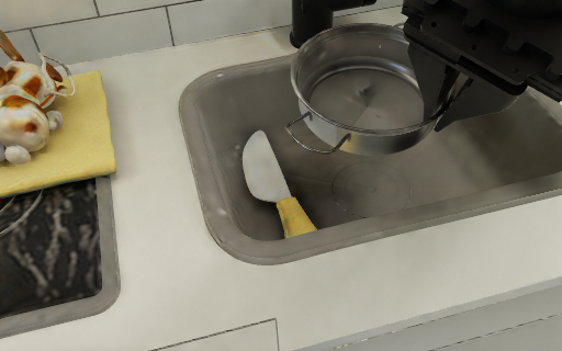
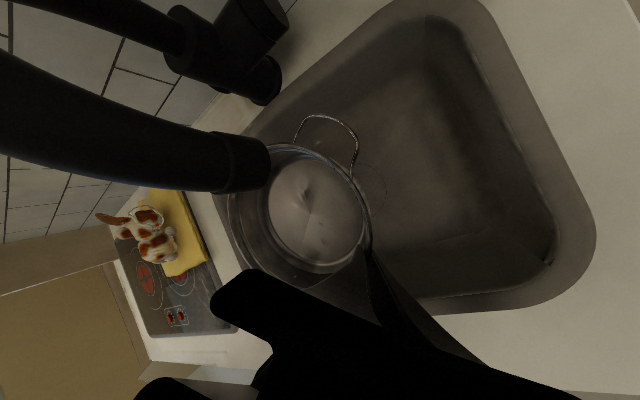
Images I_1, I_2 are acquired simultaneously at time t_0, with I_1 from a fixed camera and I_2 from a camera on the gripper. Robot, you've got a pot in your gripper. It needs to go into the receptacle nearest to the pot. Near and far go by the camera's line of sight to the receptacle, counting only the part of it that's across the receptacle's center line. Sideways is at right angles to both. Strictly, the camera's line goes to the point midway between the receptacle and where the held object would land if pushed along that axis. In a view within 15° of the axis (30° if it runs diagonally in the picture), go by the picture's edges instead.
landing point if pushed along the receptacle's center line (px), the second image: (317, 211)
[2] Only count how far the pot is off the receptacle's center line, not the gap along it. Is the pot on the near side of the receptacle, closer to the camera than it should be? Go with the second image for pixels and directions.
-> No
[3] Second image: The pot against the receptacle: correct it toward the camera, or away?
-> toward the camera
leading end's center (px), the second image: (311, 213)
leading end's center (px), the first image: (366, 108)
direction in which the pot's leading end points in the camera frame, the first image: [0.00, 0.63, 0.78]
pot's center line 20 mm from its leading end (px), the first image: (370, 85)
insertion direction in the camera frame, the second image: [0.48, -0.16, 0.86]
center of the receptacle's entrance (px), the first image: (373, 115)
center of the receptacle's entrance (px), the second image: (322, 205)
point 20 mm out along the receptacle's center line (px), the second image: (308, 211)
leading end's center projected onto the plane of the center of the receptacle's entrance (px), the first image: (365, 119)
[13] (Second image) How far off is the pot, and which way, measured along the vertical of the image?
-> 2.3 mm toward the bottom
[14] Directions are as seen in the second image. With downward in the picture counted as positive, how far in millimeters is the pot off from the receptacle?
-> +2.3 mm
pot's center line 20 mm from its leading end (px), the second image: (296, 223)
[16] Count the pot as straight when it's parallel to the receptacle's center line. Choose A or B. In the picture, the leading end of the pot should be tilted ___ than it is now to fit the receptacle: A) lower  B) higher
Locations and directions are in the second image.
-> A
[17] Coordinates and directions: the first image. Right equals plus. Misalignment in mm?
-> -4.9 mm
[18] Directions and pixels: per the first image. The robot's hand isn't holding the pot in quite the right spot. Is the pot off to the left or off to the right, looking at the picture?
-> It's off to the left.
